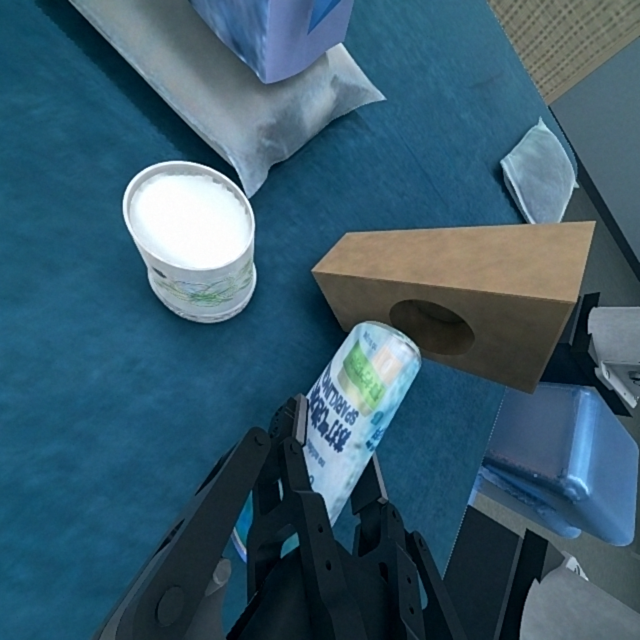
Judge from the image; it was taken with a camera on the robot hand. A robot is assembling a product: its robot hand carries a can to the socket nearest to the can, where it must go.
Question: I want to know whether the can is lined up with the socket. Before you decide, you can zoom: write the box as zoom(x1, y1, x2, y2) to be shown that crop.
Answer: zoom(250, 230, 520, 500)
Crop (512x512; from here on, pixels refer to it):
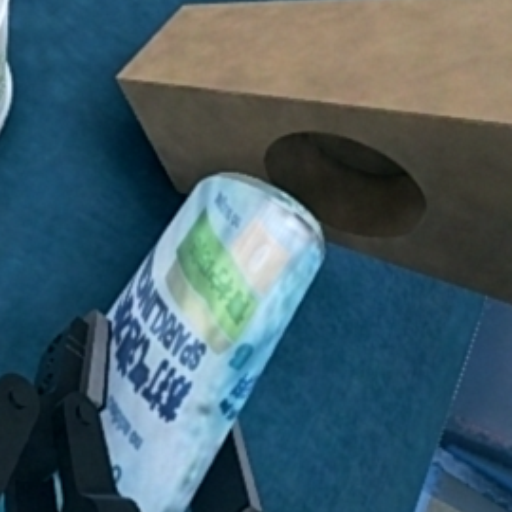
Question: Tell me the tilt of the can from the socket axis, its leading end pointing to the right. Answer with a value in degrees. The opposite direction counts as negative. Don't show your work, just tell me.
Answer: 0
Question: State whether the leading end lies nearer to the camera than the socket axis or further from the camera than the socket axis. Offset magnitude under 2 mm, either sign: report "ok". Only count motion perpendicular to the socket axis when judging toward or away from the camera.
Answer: further
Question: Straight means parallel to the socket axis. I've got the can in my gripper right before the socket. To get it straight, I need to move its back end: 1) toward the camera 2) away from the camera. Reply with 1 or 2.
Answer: 1
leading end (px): x=264, y=209
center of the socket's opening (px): x=336, y=188
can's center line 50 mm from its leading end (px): x=197, y=316
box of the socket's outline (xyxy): [264, 131, 426, 237]
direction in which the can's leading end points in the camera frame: [0.58, -0.77, 0.28]
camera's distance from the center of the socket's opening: 16.8 cm
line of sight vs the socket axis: 56°
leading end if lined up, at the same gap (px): x=322, y=212
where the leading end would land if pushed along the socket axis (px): x=277, y=188
